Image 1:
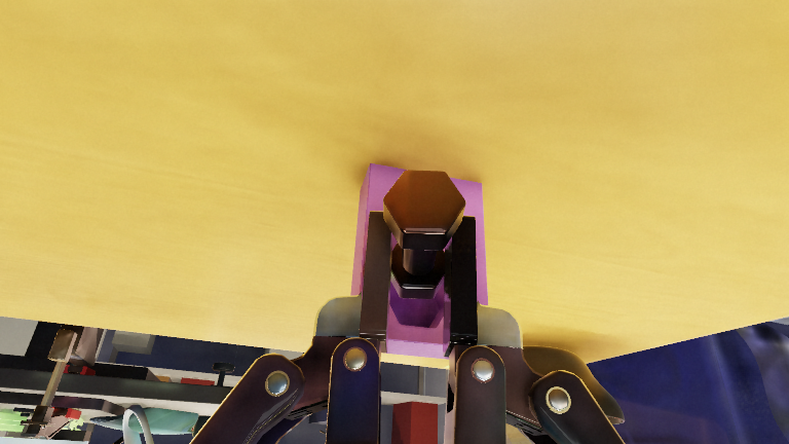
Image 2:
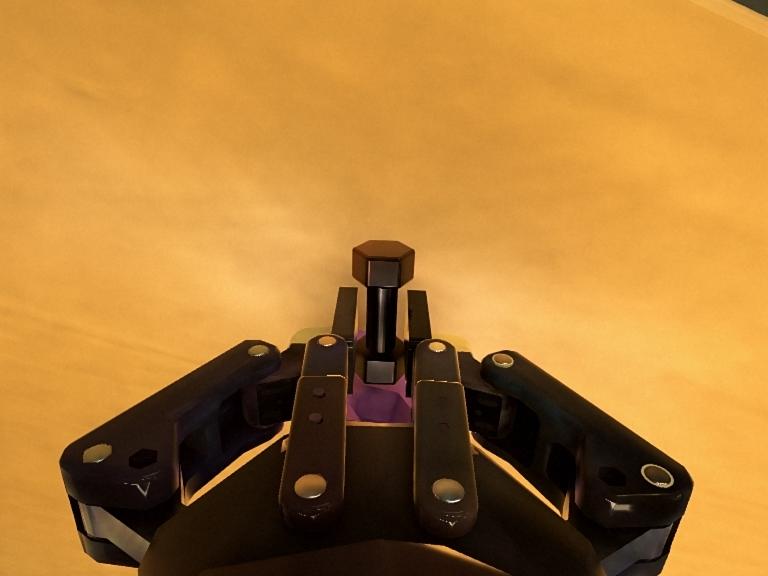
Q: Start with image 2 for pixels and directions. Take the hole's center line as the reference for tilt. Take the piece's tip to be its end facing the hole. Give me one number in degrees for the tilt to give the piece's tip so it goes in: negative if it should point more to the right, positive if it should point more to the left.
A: +15°
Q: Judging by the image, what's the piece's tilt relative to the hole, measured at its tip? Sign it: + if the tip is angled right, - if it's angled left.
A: 15°
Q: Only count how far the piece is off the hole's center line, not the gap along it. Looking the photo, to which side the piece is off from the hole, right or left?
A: Left
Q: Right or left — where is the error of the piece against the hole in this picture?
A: Left
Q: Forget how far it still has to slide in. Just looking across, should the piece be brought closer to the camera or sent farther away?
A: closer
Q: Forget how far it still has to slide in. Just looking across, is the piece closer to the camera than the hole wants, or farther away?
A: farther away
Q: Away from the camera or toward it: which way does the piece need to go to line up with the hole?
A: toward
